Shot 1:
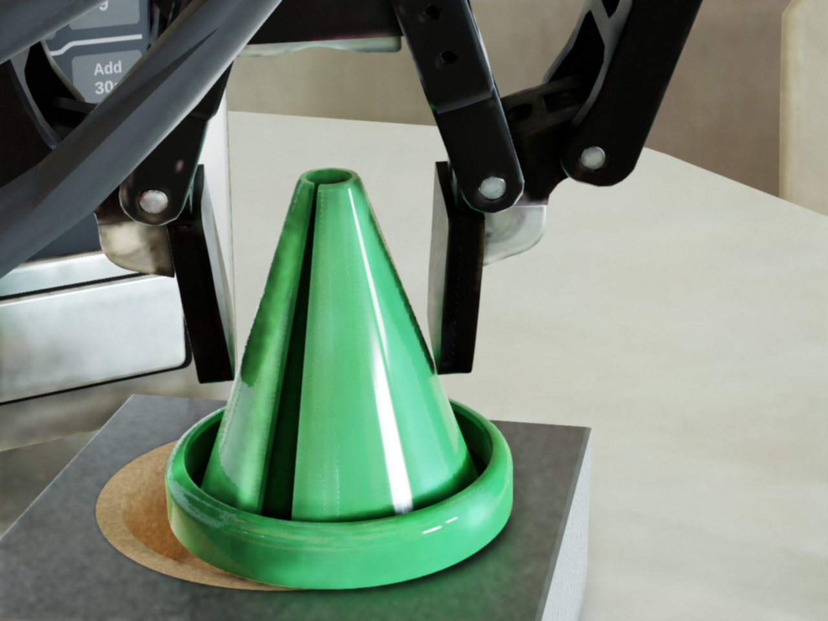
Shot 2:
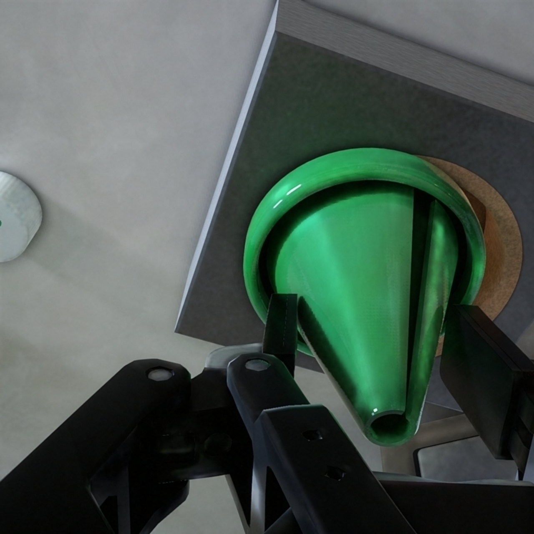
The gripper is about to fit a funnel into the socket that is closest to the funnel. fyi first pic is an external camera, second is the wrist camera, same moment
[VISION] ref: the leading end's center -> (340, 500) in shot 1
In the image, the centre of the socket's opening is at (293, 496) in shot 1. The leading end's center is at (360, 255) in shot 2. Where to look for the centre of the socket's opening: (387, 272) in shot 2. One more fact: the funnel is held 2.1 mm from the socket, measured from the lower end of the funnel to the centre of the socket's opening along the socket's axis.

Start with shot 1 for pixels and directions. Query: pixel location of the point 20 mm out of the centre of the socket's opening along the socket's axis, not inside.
(291, 407)
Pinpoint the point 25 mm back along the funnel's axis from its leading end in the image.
(336, 388)
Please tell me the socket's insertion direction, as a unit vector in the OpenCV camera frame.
[0.00, 0.94, 0.33]
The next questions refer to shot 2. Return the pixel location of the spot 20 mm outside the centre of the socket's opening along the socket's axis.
(394, 314)
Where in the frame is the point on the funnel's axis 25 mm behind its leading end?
(368, 305)
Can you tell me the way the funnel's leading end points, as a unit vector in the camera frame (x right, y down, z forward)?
[0.03, -0.55, 0.84]
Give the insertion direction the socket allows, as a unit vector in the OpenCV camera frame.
[0.05, -0.59, 0.81]
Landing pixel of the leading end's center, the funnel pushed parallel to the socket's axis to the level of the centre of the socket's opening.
(359, 251)
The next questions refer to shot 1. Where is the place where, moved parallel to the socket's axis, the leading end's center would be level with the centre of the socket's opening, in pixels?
(340, 510)
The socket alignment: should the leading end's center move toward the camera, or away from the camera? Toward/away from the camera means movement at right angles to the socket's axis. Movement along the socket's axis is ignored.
Away
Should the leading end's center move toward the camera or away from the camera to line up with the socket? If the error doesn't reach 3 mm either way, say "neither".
Away
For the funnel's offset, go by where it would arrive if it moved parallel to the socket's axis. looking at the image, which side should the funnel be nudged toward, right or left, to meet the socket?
left
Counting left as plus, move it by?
10 mm
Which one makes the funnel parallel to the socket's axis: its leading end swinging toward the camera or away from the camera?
Toward
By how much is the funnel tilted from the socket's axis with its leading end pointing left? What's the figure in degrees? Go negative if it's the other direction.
-1
